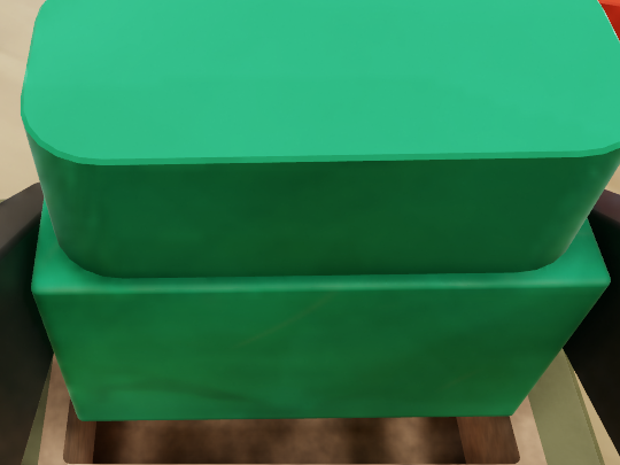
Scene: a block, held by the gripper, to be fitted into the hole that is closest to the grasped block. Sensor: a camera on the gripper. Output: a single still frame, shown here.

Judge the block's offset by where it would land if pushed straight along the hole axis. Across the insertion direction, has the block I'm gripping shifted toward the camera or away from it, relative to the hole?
It has shifted away from the camera.
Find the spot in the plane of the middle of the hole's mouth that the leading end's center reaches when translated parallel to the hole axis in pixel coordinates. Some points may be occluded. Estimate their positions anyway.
(284, 347)
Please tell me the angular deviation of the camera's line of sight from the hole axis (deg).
28
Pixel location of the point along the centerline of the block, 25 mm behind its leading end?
(298, 231)
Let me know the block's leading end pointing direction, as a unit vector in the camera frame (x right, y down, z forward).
[0.02, 0.65, 0.76]
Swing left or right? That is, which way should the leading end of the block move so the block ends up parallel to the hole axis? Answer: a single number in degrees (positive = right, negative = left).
1
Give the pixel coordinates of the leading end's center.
(286, 319)
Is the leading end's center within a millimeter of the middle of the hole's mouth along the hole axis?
No
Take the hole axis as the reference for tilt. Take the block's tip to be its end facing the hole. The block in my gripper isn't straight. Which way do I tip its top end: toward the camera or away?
Away from the camera.
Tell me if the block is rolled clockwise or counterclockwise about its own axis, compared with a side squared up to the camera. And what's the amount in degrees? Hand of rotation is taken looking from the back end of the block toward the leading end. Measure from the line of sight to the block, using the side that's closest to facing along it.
11° counterclockwise
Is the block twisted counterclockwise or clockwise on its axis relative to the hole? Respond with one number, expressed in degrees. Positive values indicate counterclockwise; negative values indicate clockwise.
1
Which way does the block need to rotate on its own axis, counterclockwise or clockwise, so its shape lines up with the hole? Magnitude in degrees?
1° clockwise
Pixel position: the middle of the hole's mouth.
(282, 351)
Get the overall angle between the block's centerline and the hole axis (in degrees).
3
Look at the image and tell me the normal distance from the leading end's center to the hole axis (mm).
0.8
